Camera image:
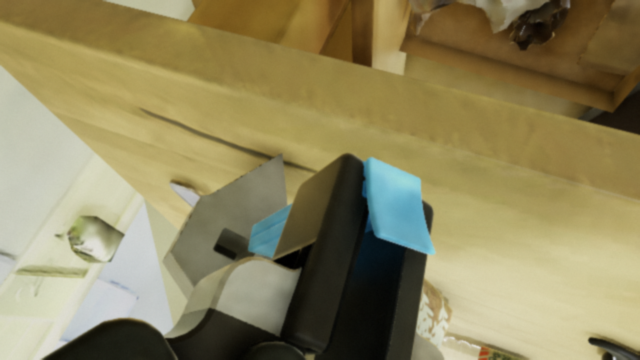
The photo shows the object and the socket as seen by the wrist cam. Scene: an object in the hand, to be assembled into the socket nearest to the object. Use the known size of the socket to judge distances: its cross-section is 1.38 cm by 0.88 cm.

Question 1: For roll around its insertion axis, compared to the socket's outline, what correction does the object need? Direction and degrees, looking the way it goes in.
Clockwise 12°

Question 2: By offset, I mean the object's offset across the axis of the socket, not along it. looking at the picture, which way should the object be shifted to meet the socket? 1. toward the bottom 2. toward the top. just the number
2

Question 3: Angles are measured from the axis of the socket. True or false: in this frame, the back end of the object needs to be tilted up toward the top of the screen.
False

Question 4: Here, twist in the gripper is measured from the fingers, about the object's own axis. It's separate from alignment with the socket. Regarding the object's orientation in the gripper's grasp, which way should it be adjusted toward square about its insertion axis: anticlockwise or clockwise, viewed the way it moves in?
Clockwise

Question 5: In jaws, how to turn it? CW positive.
+11°

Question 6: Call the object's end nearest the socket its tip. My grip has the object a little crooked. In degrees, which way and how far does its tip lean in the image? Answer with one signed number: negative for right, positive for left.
9°

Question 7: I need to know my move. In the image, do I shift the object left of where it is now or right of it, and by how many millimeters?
Left of it, 4.5 mm

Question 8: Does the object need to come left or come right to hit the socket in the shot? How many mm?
Left, 4.5 mm
